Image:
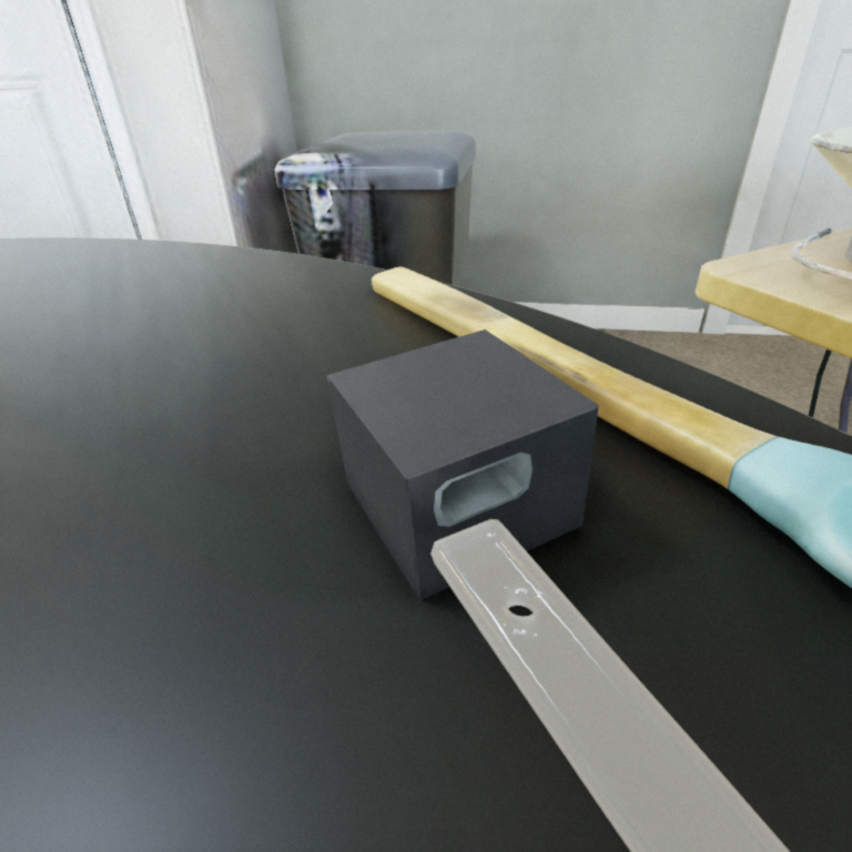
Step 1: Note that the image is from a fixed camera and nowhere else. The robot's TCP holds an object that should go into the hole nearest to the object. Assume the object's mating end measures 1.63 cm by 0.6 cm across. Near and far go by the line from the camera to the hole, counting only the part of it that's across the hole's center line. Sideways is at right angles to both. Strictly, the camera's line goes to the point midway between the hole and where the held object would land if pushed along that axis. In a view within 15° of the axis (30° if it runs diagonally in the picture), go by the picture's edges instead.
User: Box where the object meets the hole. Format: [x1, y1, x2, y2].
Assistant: [250, 350, 690, 790]
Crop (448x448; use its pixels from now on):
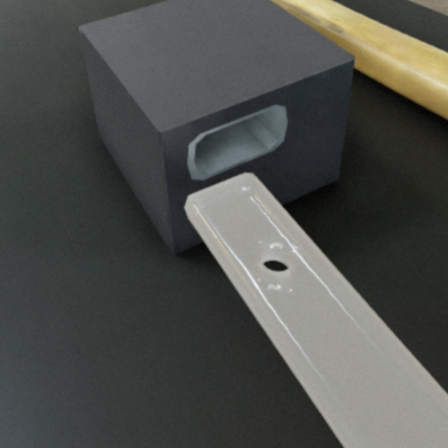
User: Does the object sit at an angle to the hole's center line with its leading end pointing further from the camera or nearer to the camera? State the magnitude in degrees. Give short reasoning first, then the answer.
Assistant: Leading end at (216, 189)
50 mm back along its center line: (405, 437)
If it were straight, that would be at (408, 432)
The difference has a component of 2.4 px further from the camera
At about 1.97 px/mm, that's 2.4 / 1.97 = 1.2 mm
Its back end leans asin(1.2 / 50) = 1° that way, so its leading end points nearer to the camera
=> Nearer, 1°
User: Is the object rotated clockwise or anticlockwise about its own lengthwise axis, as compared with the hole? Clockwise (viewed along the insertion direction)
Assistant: Clockwise
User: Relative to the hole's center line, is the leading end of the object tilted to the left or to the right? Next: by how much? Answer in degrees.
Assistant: Right, 1°
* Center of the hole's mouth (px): (239, 142)
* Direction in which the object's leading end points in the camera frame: [-0.45, -0.51, 0.73]
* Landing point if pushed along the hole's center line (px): (198, 166)
